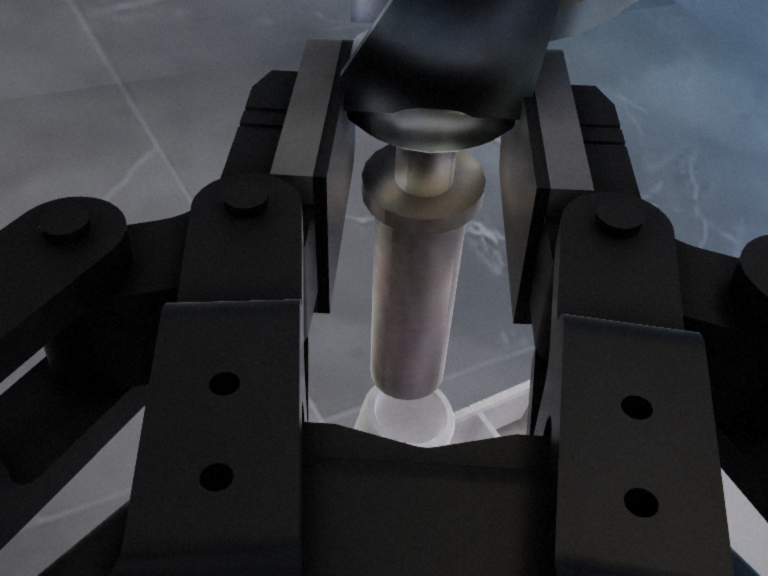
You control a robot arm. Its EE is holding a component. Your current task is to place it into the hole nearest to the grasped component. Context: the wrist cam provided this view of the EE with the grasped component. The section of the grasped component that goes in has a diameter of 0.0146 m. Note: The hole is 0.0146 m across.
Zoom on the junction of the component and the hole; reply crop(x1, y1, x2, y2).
crop(250, 220, 600, 570)
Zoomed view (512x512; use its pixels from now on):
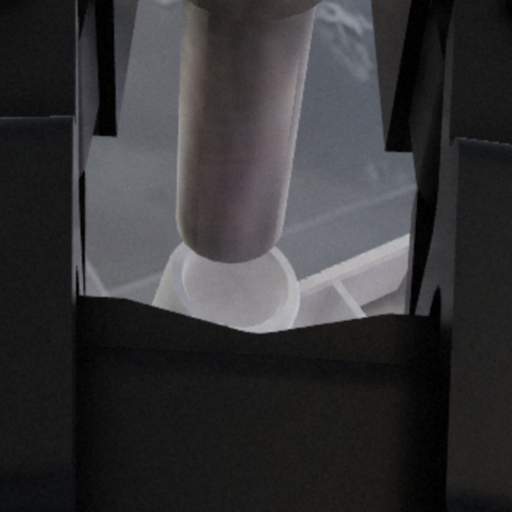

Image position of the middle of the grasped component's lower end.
(228, 229)

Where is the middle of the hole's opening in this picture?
(235, 279)

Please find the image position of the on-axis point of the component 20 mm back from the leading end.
(239, 137)

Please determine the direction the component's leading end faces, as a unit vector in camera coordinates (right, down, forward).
[-0.05, 0.65, 0.76]

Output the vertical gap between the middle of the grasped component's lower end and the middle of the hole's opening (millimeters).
12.9

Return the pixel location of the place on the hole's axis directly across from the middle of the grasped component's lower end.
(257, 226)

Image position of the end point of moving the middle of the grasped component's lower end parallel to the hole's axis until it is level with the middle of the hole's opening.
(208, 282)

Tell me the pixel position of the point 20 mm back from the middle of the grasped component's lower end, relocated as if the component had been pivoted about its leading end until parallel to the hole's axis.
(266, 133)

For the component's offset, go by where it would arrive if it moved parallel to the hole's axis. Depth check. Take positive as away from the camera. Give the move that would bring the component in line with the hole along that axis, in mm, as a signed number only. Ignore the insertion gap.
+2.3

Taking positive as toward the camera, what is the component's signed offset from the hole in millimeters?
+2.3 mm

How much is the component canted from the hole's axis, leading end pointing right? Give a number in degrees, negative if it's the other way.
8

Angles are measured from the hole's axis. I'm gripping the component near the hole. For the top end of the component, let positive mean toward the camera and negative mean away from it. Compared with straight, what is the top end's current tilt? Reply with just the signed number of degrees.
6

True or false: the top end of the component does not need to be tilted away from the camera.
False
